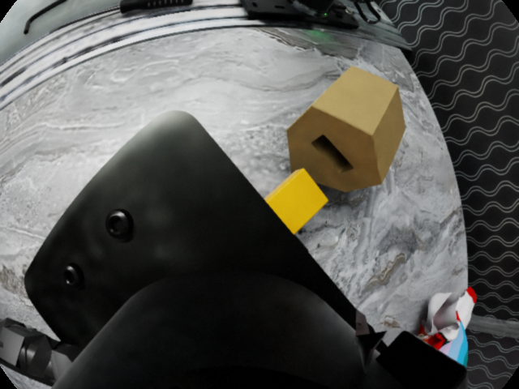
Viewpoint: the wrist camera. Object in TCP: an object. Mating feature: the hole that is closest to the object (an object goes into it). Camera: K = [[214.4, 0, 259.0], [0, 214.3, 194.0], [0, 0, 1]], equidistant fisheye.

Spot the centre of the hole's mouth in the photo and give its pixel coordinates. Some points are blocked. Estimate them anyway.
(332, 155)
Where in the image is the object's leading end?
(312, 184)
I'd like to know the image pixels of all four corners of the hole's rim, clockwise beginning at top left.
(310, 143), (323, 134), (354, 168), (339, 173)
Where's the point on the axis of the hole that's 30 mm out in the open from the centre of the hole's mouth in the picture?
(307, 189)
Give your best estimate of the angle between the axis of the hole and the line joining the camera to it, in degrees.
53
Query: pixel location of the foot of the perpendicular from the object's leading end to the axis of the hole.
(318, 173)
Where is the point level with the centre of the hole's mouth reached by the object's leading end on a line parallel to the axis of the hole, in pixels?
(325, 167)
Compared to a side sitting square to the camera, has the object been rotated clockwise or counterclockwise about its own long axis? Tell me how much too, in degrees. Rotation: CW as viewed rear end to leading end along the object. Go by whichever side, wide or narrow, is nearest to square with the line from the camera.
15 deg clockwise
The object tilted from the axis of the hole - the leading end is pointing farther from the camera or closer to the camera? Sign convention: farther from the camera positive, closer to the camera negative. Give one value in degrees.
-7
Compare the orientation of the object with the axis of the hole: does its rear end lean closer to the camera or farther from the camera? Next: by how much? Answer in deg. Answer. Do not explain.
7 deg farther
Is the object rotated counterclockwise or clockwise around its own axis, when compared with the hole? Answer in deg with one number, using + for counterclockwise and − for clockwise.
-1
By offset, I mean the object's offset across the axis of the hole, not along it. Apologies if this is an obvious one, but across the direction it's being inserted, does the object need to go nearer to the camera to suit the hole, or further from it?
nearer
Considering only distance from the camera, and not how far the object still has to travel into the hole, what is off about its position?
It is too far from the camera
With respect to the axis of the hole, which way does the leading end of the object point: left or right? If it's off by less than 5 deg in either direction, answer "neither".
right
